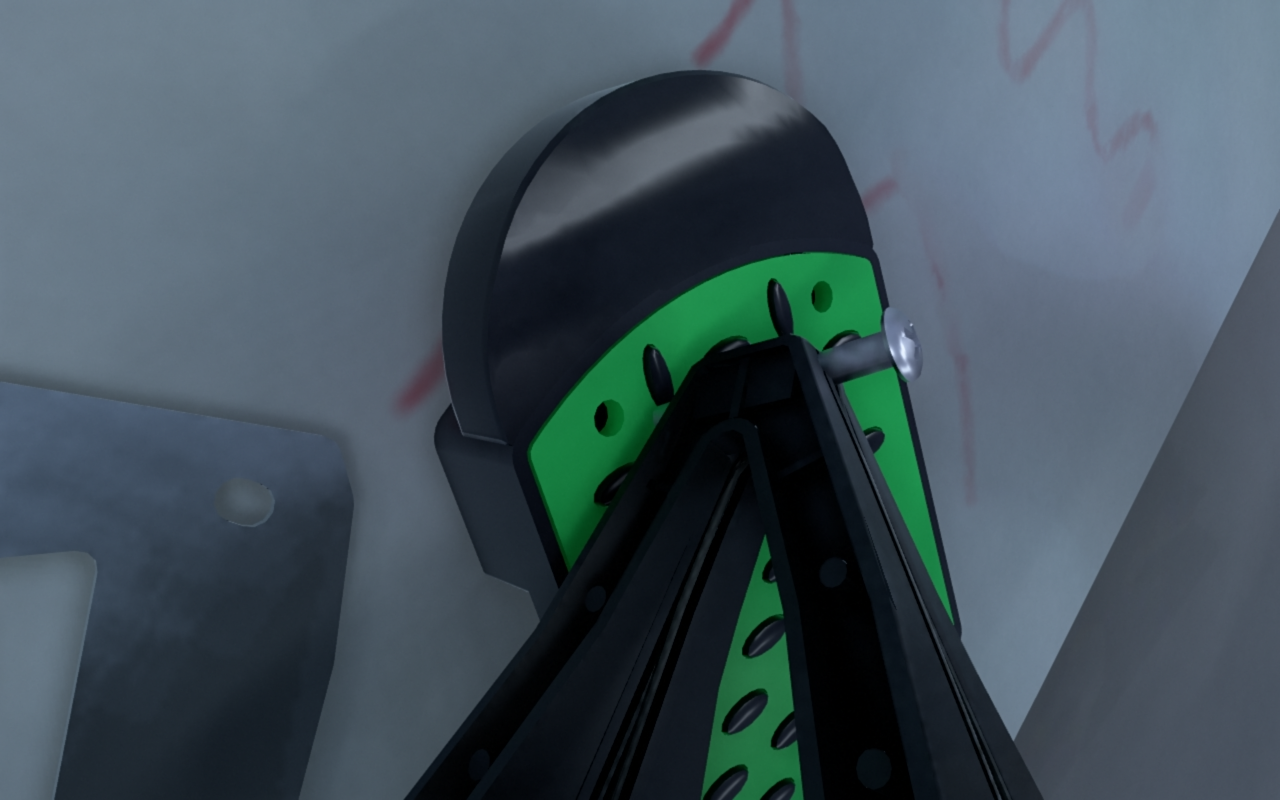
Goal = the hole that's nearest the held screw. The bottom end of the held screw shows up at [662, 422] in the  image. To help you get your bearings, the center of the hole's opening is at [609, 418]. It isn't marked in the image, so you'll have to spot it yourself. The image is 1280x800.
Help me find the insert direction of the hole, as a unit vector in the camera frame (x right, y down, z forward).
[-0.62, -0.07, 0.78]

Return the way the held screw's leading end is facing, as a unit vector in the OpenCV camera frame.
[-0.81, 0.28, 0.52]

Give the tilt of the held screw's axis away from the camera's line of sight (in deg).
60

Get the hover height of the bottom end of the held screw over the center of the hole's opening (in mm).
2.6

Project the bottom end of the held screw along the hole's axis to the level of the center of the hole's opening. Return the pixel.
[648, 420]

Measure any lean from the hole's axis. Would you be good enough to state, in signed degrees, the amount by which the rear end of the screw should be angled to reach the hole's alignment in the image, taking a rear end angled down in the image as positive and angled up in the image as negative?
+22°

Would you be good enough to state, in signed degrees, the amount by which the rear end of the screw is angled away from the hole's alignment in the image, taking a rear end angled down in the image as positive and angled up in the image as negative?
-22°

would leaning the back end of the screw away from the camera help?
no

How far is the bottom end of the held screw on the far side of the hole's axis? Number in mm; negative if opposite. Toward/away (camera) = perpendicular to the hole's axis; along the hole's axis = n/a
5.7

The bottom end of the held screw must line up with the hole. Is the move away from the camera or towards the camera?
Towards
